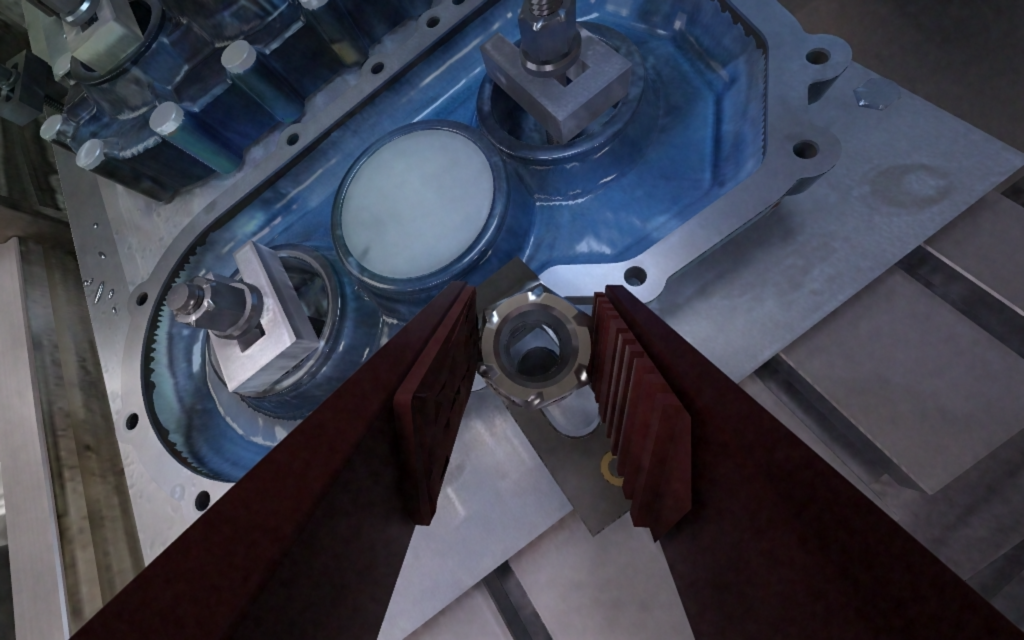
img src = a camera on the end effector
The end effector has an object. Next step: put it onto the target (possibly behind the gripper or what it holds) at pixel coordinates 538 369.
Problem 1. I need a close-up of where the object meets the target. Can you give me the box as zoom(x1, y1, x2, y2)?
zoom(450, 230, 610, 390)
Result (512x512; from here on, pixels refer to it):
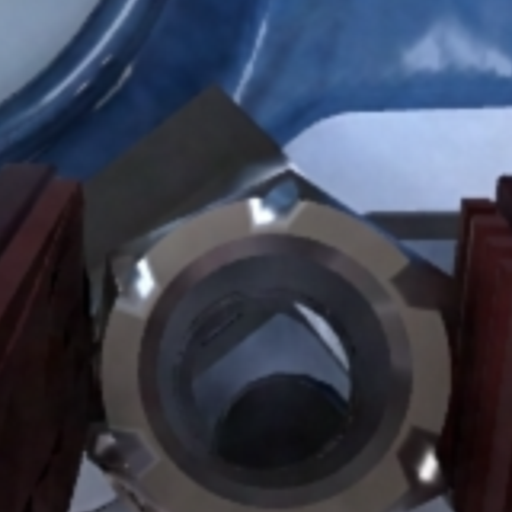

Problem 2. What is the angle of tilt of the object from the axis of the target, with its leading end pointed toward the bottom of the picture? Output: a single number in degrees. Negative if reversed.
-6

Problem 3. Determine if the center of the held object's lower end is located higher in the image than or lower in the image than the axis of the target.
Higher

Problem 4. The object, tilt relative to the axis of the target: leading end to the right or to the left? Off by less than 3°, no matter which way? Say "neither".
Left

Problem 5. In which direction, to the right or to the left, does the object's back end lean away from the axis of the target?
Right

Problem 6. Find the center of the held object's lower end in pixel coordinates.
(263, 381)

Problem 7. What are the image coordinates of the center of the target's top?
(282, 446)

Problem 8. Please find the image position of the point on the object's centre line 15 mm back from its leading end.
(269, 375)

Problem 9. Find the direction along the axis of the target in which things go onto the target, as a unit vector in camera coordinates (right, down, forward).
[0.21, 0.23, 0.95]

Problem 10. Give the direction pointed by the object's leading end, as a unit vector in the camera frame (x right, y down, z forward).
[0.04, 0.13, 0.99]

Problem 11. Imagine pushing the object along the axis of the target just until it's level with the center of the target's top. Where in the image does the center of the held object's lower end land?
(274, 391)

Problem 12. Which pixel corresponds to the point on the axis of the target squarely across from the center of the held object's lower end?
(272, 440)

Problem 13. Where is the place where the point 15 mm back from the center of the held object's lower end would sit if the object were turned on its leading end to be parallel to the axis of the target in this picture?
(233, 353)

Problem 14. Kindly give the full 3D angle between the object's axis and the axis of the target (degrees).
12
